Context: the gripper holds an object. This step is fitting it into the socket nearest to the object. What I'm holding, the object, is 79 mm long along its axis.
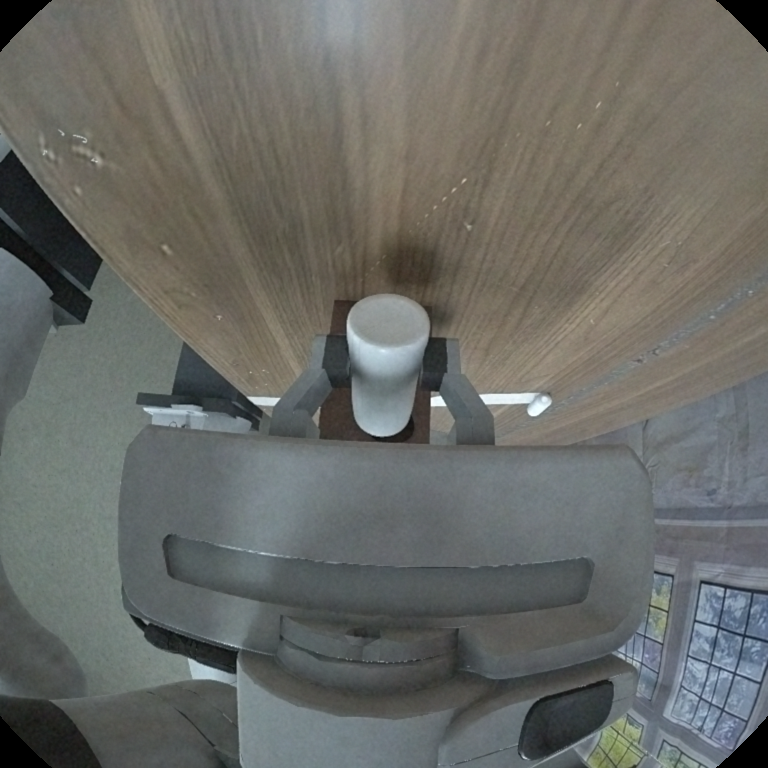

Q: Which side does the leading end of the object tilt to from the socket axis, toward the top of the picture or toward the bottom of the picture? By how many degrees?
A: down, 13°

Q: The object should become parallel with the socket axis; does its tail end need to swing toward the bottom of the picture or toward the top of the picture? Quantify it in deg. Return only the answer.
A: down, 13°
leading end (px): (381, 413)
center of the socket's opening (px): (391, 420)
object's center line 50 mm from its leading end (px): (385, 363)
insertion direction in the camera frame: [-0.03, 0.30, 0.95]
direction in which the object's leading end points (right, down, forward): [-0.04, 0.52, 0.86]
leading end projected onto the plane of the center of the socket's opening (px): (381, 419)
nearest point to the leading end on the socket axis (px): (392, 414)
